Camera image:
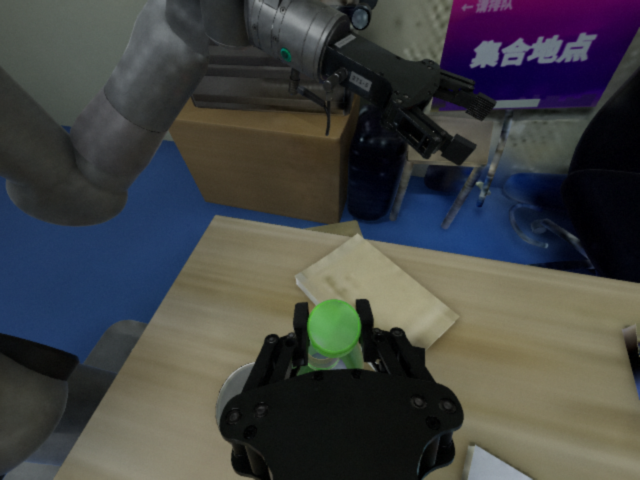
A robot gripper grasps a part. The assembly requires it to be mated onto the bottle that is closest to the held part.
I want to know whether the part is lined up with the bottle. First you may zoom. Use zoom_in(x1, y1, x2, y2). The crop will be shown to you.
zoom_in(280, 270, 400, 390)
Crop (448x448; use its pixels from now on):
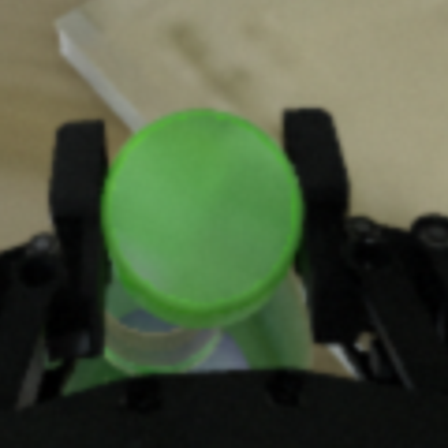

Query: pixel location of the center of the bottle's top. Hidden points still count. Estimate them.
[154, 264]

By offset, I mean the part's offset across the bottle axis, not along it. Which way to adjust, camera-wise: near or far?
Near.

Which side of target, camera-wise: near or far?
Far.

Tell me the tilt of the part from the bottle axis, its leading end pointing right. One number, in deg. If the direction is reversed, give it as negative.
+1

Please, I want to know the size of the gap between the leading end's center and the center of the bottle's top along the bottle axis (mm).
11.2 mm

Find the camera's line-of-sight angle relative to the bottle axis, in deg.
17°

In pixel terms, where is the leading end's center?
[200, 227]

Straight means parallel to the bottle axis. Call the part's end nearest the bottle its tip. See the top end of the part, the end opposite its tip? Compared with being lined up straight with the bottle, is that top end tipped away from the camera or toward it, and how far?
Toward the camera, 8 degrees.

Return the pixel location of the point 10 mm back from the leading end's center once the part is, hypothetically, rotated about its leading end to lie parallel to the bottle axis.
[199, 204]

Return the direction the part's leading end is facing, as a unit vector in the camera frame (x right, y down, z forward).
[0.05, 0.47, 0.88]

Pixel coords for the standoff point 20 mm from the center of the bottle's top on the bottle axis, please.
[149, 223]
